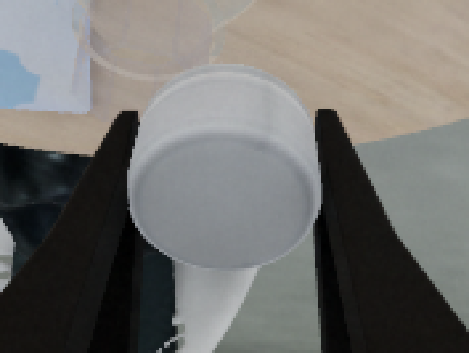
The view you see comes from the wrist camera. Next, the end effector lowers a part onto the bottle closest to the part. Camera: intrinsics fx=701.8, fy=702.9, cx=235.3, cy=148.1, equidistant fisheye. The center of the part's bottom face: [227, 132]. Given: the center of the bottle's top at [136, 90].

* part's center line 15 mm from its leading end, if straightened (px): [223, 202]
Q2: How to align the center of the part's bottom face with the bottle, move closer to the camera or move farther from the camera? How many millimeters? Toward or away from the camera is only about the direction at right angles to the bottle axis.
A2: 0.9 mm closer
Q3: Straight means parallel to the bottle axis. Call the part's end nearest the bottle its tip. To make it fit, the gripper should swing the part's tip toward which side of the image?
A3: Left
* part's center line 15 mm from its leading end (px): [224, 183]
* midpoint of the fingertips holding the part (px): [227, 128]
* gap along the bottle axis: 7.2 mm
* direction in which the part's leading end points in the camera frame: [0.02, -0.59, 0.81]
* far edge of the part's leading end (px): [217, 195]
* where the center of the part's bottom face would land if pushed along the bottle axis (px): [228, 102]
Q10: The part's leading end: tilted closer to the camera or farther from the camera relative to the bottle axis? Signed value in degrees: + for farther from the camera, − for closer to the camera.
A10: 19.6
